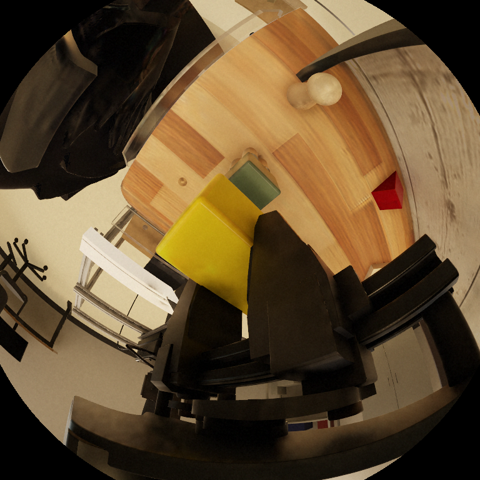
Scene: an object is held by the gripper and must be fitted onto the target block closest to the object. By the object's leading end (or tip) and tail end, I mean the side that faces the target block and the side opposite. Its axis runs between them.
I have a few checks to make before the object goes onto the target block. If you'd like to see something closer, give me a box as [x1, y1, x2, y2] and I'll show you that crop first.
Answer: [140, 120, 370, 350]
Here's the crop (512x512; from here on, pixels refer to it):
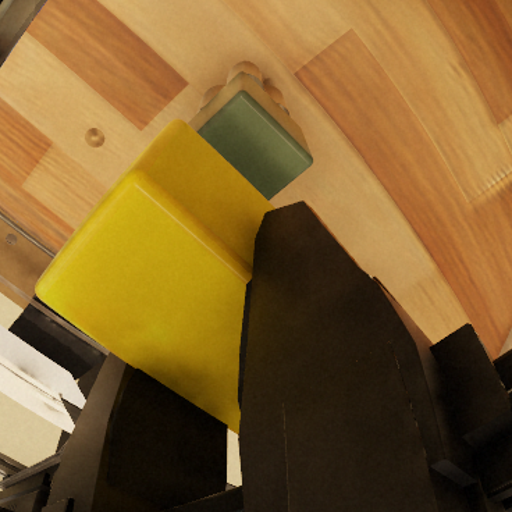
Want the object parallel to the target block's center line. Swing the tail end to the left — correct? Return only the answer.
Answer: no
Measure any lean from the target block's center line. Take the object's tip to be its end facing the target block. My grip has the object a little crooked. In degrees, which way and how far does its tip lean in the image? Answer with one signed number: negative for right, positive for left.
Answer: -3°
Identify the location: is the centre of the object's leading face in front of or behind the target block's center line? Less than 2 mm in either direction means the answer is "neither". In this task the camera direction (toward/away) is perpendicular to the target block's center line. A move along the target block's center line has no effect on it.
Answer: behind
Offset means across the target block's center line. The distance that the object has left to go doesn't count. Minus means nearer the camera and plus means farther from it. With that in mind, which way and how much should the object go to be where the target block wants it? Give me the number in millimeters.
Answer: -9 mm
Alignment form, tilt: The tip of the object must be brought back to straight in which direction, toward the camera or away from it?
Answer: The tip must be brought back 3° toward the camera.
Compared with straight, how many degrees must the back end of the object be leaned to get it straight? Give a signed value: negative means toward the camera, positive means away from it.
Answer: +3°
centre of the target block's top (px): (241, 162)
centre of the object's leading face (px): (240, 261)
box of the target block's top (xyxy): [165, 87, 317, 227]
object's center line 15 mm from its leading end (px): (234, 307)
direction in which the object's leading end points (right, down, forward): [0.10, -0.56, 0.82]
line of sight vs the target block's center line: 23°
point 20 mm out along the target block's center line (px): (241, 197)
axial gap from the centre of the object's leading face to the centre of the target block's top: 32 mm
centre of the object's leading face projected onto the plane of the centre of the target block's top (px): (240, 191)
